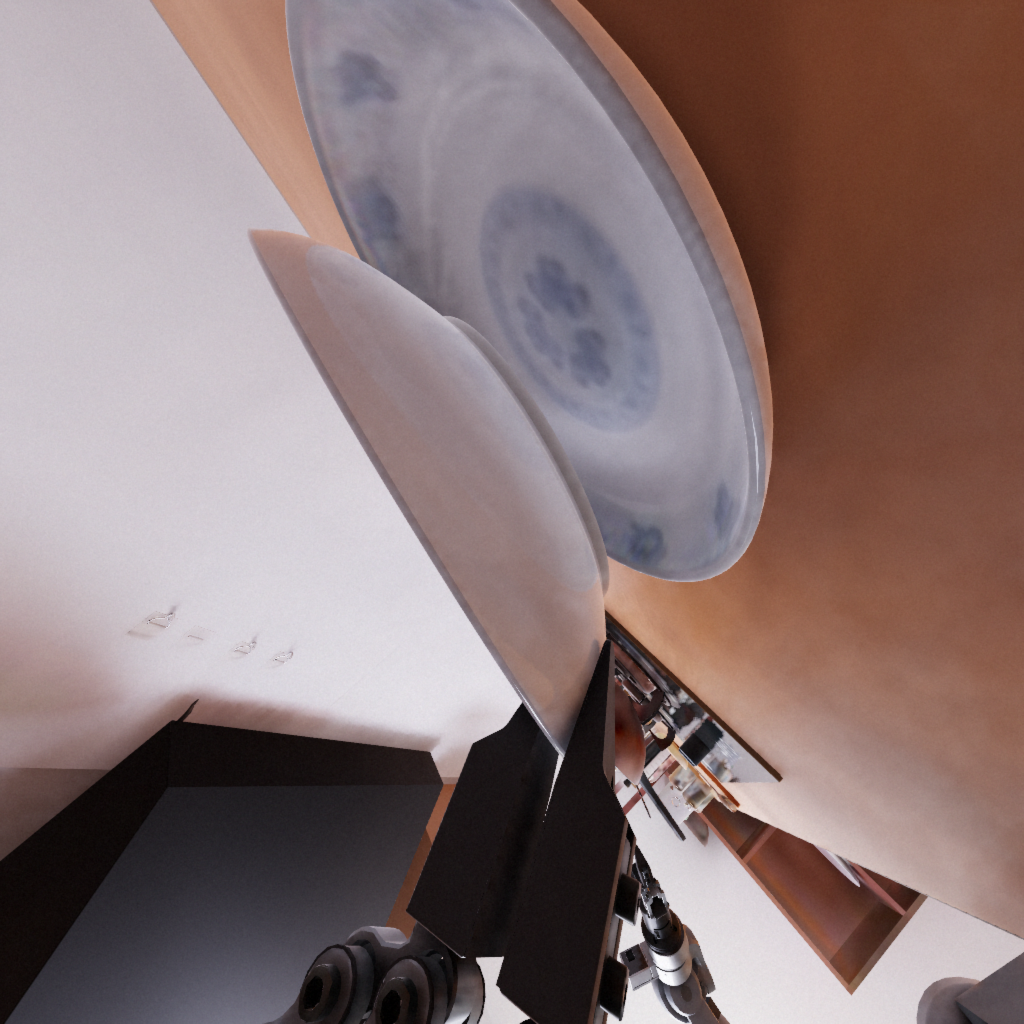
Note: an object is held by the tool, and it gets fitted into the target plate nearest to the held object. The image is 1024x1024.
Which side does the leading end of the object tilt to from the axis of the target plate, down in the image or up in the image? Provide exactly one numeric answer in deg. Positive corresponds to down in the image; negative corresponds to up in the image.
10
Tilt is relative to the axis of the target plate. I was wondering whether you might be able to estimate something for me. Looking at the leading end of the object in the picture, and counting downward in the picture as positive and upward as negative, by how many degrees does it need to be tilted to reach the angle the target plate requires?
-10°
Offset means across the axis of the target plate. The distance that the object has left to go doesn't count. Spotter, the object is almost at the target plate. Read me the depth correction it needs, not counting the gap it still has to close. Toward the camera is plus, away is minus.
+14 mm
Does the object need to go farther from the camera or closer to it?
Closer to the camera, by 14 mm.
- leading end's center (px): [514, 470]
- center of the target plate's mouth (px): [498, 385]
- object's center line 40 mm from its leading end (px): [433, 517]
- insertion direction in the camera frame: [0.75, -0.65, 0.14]
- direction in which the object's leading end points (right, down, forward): [0.85, -0.51, 0.16]
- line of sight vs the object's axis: 77°
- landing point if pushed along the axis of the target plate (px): [536, 451]
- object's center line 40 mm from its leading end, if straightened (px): [443, 530]
